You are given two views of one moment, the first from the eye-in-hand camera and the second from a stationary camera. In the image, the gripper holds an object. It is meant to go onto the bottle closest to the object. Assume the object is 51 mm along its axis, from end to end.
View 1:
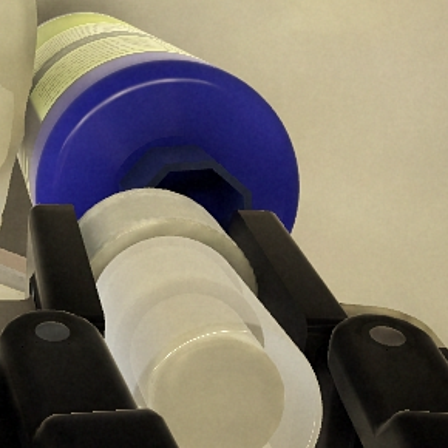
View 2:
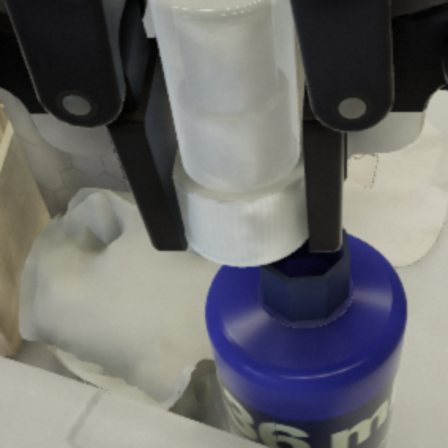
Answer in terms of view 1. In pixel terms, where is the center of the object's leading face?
(145, 273)
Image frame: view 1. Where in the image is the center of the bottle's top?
(193, 220)
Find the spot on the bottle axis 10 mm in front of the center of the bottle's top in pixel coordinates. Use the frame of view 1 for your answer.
(207, 237)
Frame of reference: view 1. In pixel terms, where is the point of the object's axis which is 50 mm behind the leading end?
(226, 415)
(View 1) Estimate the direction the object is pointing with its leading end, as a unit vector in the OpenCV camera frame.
[-0.05, -0.13, 0.99]
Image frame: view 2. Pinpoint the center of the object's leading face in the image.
(249, 216)
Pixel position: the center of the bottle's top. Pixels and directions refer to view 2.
(303, 246)
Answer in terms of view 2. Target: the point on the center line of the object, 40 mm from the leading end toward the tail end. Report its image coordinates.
(227, 43)
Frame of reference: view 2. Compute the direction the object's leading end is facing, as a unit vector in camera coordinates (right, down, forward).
[0.03, 0.68, 0.73]
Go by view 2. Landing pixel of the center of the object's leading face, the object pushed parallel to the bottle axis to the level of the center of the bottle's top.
(254, 262)
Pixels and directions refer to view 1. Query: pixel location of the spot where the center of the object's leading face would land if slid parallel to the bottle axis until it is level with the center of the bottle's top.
(129, 247)
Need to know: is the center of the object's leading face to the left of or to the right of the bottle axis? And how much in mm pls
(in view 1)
Left, 10.9 mm
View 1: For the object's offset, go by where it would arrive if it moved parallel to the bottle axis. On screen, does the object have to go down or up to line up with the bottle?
Up
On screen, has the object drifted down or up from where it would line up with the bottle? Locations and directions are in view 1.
Down
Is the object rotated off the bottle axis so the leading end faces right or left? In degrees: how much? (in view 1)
0°
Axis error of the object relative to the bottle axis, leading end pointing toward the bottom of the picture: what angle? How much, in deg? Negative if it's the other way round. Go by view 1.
0
